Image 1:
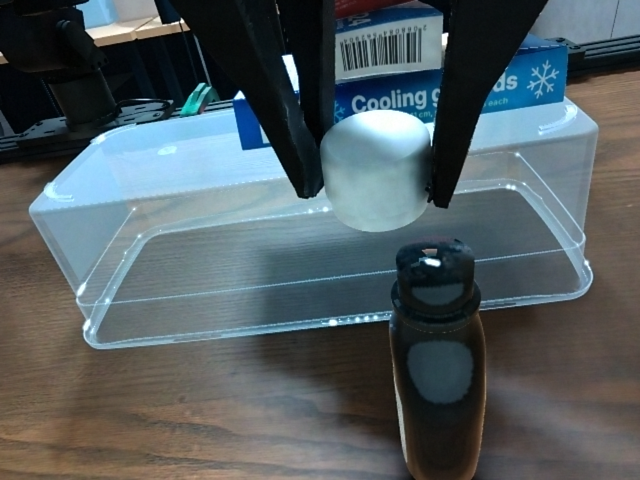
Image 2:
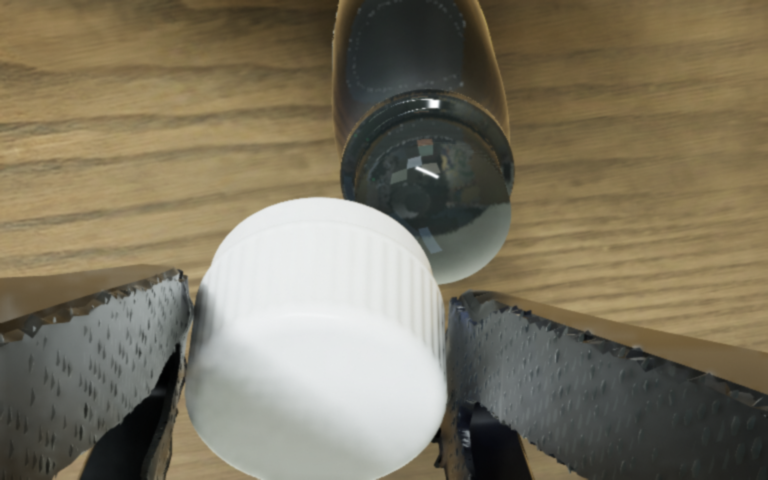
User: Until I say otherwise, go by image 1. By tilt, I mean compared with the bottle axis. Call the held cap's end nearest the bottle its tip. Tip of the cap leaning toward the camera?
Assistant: No

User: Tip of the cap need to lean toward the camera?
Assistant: Yes

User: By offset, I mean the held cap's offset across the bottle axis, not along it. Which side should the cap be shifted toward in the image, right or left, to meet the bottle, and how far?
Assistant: Right, 15.5 mm

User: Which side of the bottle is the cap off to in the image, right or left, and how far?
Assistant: Left, 15.5 mm

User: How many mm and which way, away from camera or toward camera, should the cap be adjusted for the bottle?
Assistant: 2.5 mm toward the camera.
